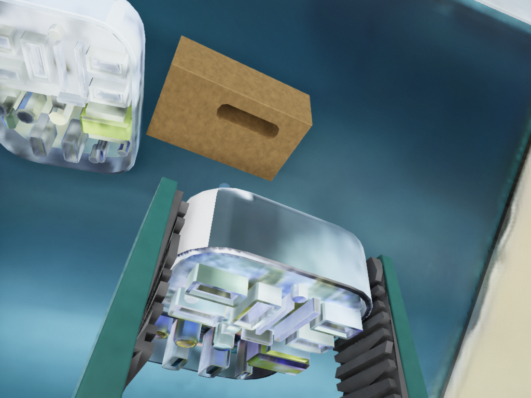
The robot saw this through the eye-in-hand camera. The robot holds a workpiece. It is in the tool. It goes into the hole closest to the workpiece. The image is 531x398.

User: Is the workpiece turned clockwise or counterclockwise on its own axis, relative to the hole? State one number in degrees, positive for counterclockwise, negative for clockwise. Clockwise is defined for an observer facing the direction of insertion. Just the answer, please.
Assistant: -1
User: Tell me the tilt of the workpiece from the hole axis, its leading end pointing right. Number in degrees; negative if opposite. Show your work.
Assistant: Leading end at (246, 193)
50 mm back along its center line: (234, 305)
If it were straight, that would be at (238, 304)
The difference has a component of 3.4 px left
At about 3.08 px/mm, that's 3.4 / 3.08 = 1.1 mm
Its rear end leans asin(1.1 / 50) = 1° that way, so its leading end points right
So: 1
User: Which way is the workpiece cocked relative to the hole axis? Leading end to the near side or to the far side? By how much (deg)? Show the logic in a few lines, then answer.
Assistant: Leading end at (246, 193)
50 mm back along its center line: (234, 305)
If it were straight, that would be at (238, 304)
The difference has a component of 1.0 px to the far side
At about 1.48 px/mm, that's 1.0 / 1.48 = 0.7 mm
Its rear end leans asin(0.7 / 50) = 1° that way, so its leading end points to the near side
So: 1° to the near side
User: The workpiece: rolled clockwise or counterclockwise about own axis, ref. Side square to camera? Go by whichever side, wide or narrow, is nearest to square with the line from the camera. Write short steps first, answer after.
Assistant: Across its leading end, its midline runs from (220, 183) to (270, 202)
Square to the camera, that would run from (218, 190) to (273, 195)
So it's rolled about 22° clockwise
So: Clockwise
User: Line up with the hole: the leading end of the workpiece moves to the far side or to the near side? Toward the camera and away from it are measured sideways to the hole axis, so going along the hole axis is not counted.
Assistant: Near side
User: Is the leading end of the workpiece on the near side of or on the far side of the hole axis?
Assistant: Far side
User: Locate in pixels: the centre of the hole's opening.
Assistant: (248, 122)
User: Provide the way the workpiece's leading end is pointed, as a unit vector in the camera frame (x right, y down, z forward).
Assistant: [0.04, -0.74, 0.67]
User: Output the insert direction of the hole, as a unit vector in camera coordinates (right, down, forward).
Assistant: [0.02, -0.73, 0.68]
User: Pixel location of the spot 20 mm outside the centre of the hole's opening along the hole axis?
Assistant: (245, 154)
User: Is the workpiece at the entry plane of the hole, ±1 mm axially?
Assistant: No
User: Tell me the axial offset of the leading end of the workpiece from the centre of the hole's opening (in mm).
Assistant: 22.0
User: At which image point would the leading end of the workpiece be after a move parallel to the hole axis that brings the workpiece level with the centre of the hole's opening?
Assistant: (248, 157)
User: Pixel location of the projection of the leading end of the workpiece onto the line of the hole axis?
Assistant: (245, 157)
